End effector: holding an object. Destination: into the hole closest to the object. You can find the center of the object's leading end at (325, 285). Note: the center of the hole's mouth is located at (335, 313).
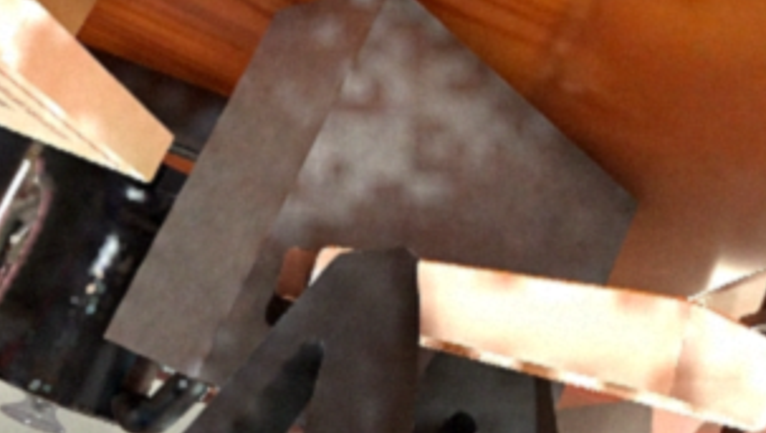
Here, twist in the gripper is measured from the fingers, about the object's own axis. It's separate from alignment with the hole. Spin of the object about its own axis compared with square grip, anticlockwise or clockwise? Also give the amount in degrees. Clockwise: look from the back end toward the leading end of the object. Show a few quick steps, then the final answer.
Across its leading end, its midline runs from (316, 314) to (334, 256)
Square in the fingers, that would run from (312, 312) to (338, 259)
So it's rolled about 11° anticlockwise
Answer: 11° anticlockwise
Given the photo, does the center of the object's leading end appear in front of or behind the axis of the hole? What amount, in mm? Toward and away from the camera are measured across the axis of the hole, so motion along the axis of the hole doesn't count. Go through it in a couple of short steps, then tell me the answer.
Leading end at (325, 285), hole at (335, 313)
Gap along the axis ≈ 3.9 mm
Pushed straight in, it lands at (312, 282)
Its miss has a component of 28.9 px toward the viewer
Scale that way ≈ 5.22 px/mm
Offset = 28.9 / 5.22 = 5.5 mm
Answer: 5.5 mm in front
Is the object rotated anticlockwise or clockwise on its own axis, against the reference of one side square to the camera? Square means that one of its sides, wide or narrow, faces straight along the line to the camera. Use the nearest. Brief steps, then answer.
Across its leading end, its midline runs from (316, 314) to (334, 256)
Square to the camera, that would run from (319, 314) to (331, 256)
So it's rolled about 6° clockwise
Answer: Clockwise
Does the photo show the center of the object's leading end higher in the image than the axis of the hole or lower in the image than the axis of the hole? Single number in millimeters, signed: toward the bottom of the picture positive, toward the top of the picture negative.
-4.0
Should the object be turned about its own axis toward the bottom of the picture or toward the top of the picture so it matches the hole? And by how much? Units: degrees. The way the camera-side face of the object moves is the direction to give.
10° up
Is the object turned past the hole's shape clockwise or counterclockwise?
counterclockwise
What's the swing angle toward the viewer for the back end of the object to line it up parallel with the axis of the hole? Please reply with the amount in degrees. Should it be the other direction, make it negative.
1
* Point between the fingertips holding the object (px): (442, 287)
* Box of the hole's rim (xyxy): [259, 242, 402, 378]
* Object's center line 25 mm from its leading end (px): (425, 306)
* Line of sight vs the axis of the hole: 33°
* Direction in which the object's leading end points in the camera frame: [-0.63, -0.09, 0.77]
